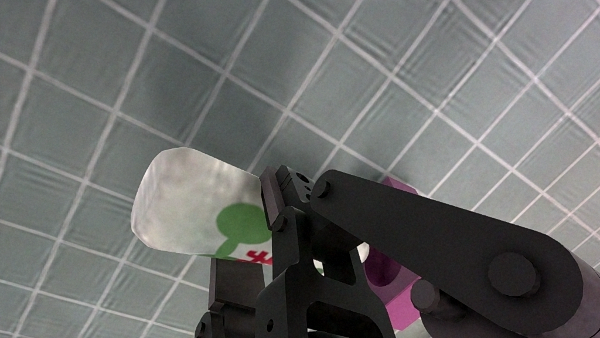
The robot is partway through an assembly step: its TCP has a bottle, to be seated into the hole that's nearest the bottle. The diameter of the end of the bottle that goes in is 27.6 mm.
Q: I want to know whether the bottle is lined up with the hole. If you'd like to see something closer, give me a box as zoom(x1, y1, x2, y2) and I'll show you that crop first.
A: zoom(200, 78, 460, 338)
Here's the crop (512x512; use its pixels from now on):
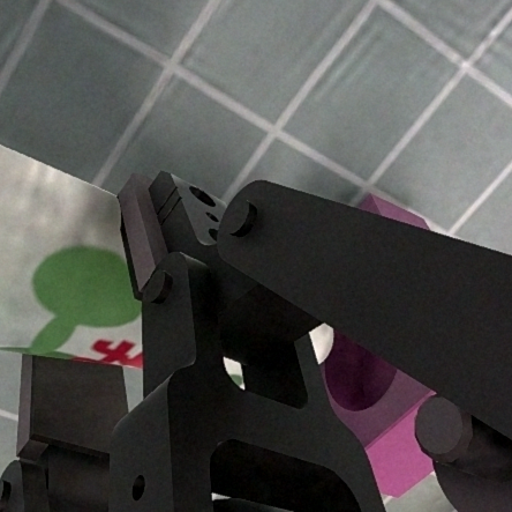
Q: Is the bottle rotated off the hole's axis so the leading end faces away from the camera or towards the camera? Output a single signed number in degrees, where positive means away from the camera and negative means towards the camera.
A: 17
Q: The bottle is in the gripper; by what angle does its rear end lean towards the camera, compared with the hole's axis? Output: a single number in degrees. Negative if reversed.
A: 17
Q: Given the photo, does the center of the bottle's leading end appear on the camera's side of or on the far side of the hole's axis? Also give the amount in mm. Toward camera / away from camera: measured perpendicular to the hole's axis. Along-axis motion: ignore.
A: far side, 13.3 mm
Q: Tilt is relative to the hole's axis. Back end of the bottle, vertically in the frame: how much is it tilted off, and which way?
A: 2°, down
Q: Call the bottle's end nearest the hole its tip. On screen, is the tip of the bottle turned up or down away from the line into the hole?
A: up
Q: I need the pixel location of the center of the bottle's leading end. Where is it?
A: (311, 337)
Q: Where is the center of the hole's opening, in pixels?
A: (360, 352)
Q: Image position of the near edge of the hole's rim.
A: (398, 365)
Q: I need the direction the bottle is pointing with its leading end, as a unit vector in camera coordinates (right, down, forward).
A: [0.74, 0.33, 0.58]
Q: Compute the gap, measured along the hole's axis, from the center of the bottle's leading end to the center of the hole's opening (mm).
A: 7.6 mm
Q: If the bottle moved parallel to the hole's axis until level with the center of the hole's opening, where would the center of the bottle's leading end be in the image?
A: (332, 345)
